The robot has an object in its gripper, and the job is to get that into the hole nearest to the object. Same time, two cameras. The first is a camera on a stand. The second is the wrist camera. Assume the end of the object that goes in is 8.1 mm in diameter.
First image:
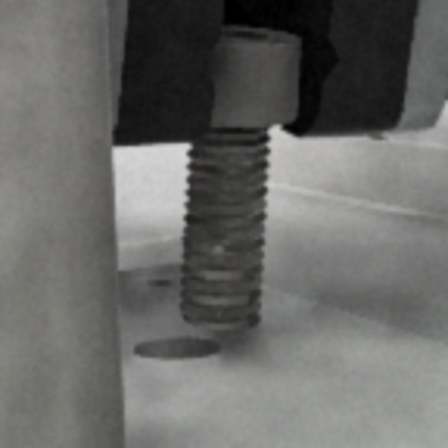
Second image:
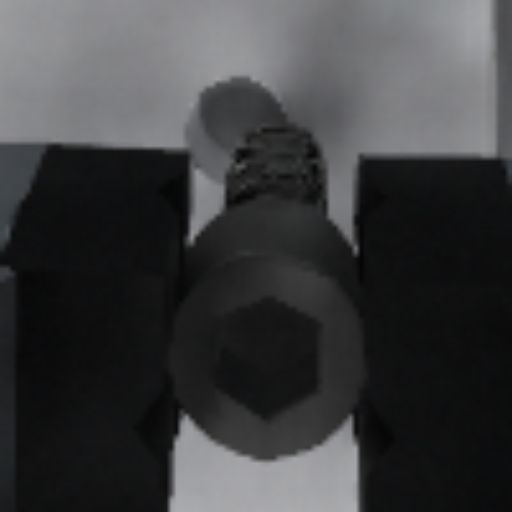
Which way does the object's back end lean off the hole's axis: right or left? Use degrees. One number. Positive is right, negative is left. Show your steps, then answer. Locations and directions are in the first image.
Leading end at (219, 317)
20 mm back along its center line: (230, 119)
If it were straight, that would be at (211, 116)
The difference has a component of 18.1 px right
At about 10.25 px/mm, that's 18.1 / 10.25 = 1.8 mm
Its back end leans asin(1.8 / 20) = 5° that way, so its leading end points left
=> 5
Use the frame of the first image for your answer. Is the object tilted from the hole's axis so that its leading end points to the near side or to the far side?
Far side
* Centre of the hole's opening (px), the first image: (177, 347)
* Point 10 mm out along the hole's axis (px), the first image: (173, 247)
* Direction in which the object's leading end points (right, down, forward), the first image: [-0.04, 0.99, 0.15]
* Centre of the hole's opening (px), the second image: (236, 131)
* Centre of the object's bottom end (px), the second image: (277, 166)
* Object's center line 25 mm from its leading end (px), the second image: (269, 327)
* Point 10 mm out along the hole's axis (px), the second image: (225, 163)
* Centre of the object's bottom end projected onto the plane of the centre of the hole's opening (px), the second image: (279, 156)
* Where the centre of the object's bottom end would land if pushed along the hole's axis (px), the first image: (220, 346)
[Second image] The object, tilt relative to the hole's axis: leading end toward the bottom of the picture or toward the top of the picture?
Up
